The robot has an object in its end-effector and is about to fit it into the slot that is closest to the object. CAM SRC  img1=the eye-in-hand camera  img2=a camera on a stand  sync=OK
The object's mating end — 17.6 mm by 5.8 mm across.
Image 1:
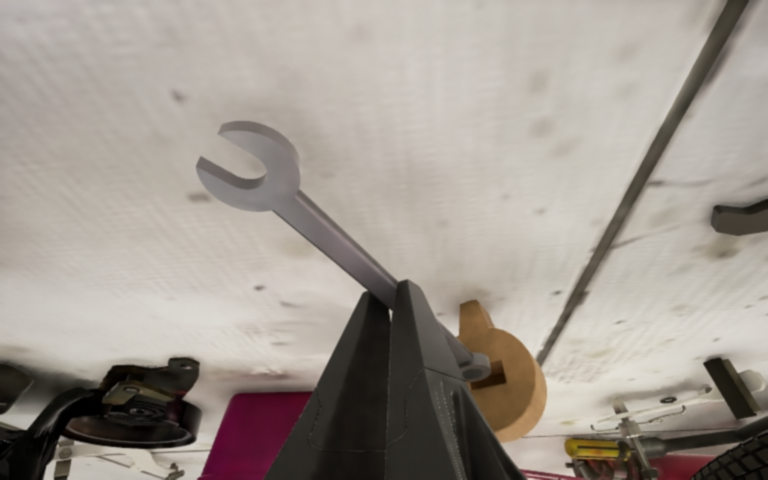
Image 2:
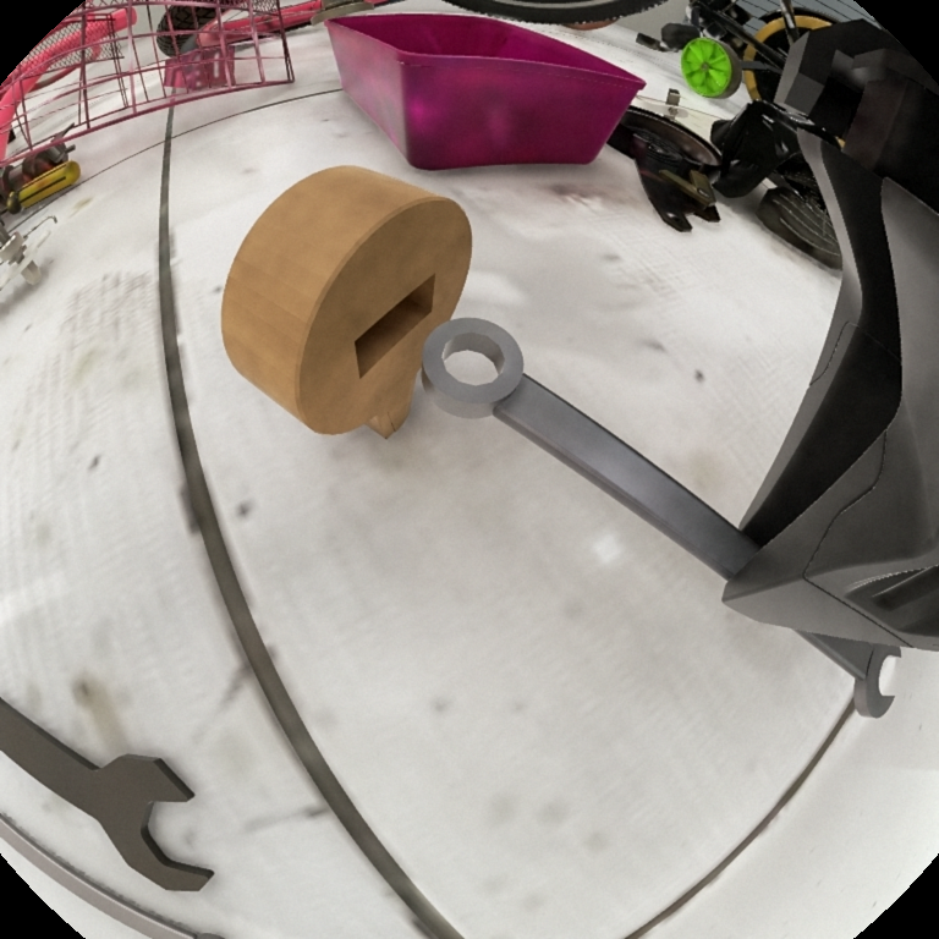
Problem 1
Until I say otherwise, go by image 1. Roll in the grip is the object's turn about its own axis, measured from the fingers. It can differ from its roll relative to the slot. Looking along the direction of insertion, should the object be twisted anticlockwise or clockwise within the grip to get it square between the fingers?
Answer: clockwise
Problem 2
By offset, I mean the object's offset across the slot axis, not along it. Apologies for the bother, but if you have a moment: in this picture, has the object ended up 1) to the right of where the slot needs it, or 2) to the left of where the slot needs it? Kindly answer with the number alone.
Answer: 1
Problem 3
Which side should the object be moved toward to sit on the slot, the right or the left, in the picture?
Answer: left
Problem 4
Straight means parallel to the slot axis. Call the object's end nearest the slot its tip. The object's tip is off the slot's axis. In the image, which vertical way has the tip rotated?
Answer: Down
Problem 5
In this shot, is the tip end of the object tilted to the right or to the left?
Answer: It's tilted to the right.
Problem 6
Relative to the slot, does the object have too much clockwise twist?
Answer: No.
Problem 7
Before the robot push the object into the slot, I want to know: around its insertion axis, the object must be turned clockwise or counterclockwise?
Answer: Clockwise
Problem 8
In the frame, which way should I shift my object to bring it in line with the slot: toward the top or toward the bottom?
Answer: top
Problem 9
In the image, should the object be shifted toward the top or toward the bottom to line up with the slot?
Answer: Toward the top
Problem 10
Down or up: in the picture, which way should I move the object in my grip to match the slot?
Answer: up
